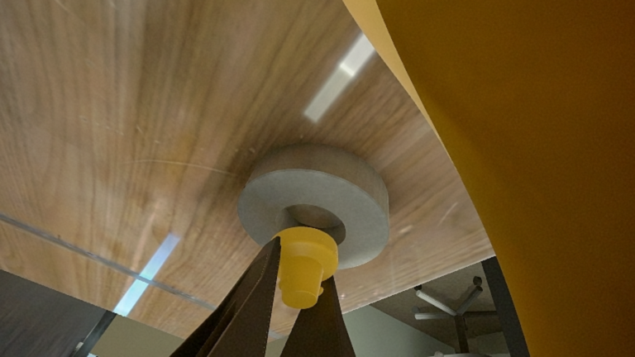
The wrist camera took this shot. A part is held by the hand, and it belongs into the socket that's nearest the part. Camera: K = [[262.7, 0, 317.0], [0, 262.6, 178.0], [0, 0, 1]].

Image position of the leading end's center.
(303, 250)
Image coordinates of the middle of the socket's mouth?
(310, 228)
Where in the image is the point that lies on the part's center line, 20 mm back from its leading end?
(300, 281)
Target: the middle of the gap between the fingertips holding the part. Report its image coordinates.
(300, 259)
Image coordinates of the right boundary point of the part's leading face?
(336, 254)
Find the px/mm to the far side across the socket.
1.0
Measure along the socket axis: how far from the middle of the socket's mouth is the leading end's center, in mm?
11.4 mm
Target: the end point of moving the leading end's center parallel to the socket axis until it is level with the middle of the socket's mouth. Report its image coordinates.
(307, 234)
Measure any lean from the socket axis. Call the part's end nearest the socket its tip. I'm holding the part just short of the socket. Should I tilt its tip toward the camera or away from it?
Toward the camera.
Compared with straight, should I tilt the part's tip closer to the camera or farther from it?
Closer to the camera.
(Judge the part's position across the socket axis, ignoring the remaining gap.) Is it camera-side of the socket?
No.
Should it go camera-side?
Yes.
